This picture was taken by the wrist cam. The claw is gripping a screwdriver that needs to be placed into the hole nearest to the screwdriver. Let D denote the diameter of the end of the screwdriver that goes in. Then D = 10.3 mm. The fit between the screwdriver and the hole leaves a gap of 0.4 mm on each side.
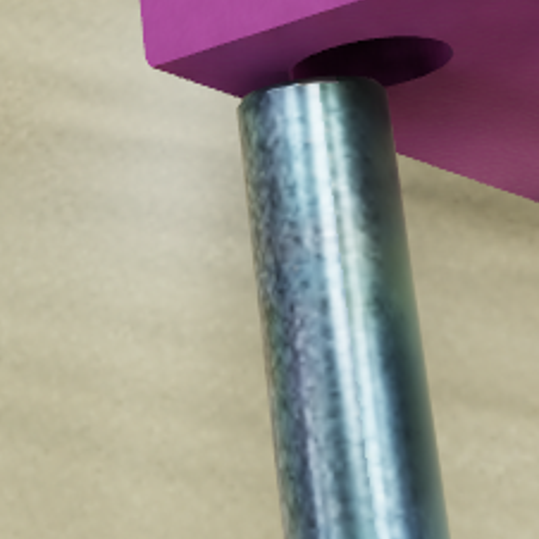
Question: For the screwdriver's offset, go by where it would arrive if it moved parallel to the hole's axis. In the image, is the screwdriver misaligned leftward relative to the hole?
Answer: Yes

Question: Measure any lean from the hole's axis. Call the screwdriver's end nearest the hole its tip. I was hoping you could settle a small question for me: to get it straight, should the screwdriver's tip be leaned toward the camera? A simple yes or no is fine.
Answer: No

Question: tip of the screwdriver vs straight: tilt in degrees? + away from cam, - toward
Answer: -4°

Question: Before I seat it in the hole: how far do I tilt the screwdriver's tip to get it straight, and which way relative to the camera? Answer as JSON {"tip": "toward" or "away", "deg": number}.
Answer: {"tip": "away", "deg": 4}

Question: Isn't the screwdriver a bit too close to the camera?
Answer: No

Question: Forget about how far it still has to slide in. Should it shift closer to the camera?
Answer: Yes
